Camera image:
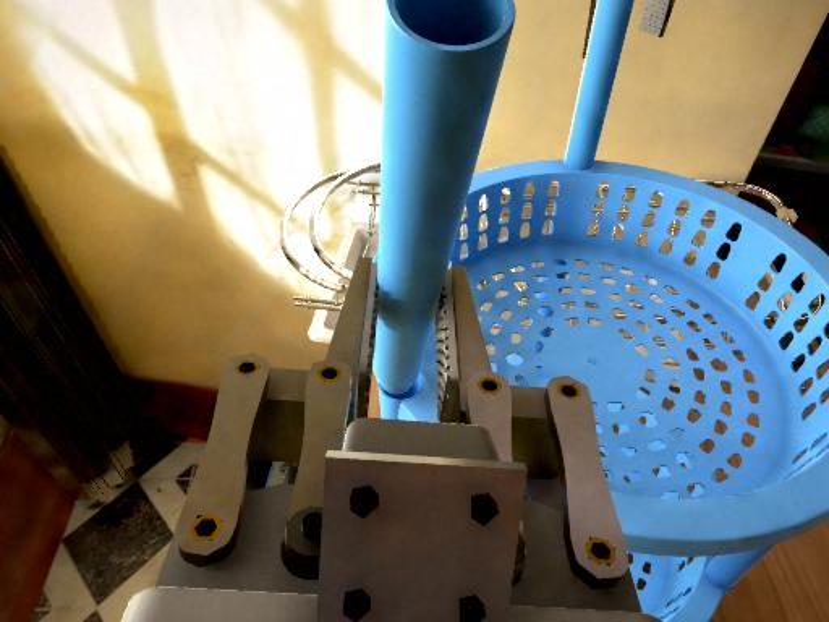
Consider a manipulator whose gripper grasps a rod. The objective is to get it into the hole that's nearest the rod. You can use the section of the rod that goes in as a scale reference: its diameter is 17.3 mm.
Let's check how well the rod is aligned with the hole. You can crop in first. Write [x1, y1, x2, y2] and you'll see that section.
[330, 290, 500, 460]
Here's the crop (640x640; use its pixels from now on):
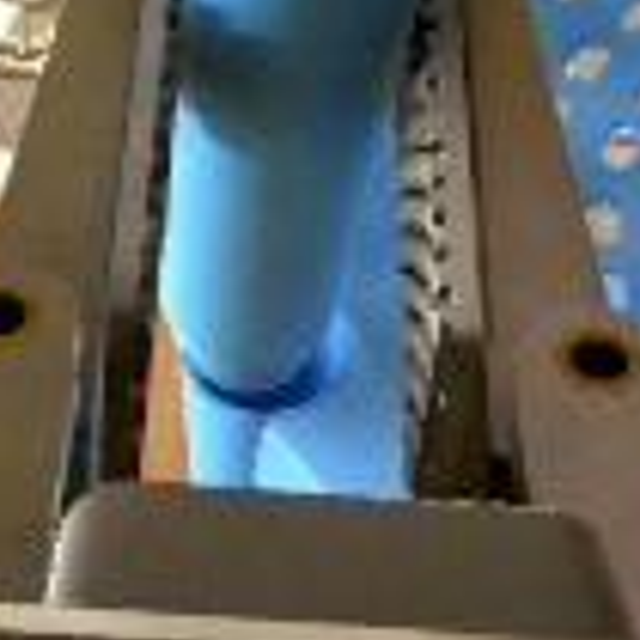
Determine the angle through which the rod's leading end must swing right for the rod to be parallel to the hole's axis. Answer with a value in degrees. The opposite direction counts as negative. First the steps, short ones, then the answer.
Leading end at (248, 331)
50 mm back along its center line: (267, 202)
If it were straight, that would be at (240, 65)
The difference has a component of 23.2 px right
At about 8.76 px/mm, that's 23.2 / 8.76 = 2.6 mm
Its tail end leans asin(2.6 / 50) = 3° that way, so its leading end points left
Answer: 3
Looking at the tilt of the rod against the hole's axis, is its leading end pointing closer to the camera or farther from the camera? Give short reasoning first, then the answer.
Leading end at (248, 331)
50 mm back along its center line: (267, 202)
If it were straight, that would be at (240, 65)
The difference has a component of 116.6 px closer to the camera
At about 6.42 px/mm, that's 116.6 / 6.42 = 18.2 mm
Its tail end leans asin(18.2 / 50) = 21° that way, so its leading end points farther from the camera
Answer: farther
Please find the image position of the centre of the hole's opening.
(266, 351)
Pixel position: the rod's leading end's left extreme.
(183, 331)
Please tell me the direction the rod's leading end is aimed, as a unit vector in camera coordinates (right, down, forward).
[-0.07, 0.39, 0.92]
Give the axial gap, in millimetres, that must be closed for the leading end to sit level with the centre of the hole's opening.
4.9 mm
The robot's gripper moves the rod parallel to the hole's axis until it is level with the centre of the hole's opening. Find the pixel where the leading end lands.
(249, 353)
